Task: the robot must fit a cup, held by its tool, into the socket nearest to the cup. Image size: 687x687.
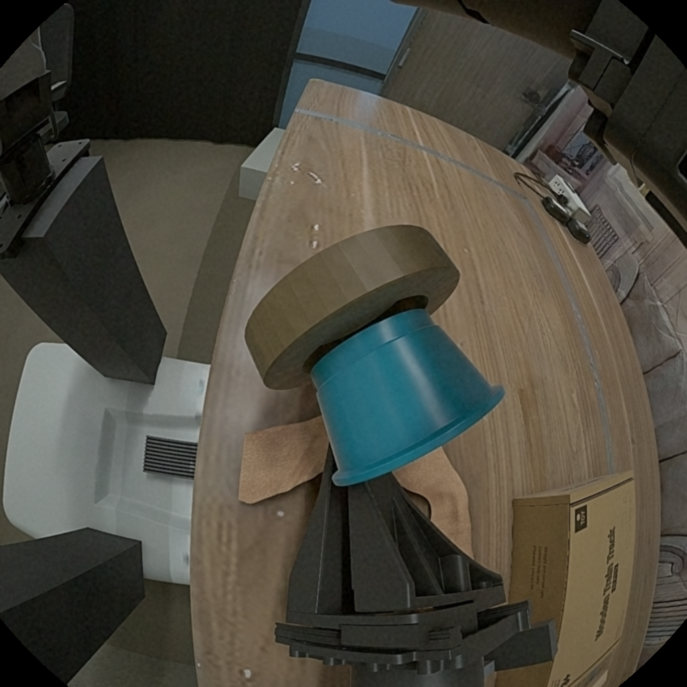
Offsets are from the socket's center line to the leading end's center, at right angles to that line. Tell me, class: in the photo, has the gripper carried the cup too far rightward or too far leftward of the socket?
It has carried it too far leftward.

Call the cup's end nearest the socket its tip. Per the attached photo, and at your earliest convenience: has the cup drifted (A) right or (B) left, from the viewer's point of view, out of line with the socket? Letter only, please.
B

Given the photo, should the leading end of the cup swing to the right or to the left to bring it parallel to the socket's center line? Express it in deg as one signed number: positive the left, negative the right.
1

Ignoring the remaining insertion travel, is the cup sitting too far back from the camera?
No.

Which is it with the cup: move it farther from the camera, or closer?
Move it farther from the camera, 3.2 mm.

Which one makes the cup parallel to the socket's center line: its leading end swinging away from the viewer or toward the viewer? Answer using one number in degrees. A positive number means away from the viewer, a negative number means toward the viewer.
-1

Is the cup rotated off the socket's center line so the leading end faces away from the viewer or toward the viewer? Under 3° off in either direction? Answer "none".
none
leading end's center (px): (370, 346)
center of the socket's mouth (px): (367, 337)
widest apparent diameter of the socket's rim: 145 px
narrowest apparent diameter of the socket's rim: 34 px
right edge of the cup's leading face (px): (427, 314)
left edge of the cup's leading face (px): (313, 377)
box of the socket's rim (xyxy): [302, 295, 428, 373]
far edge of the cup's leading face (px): (376, 356)
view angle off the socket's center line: 77°
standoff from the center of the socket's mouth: 4.5 mm
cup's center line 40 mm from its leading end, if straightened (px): (418, 431)
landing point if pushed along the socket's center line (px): (365, 337)
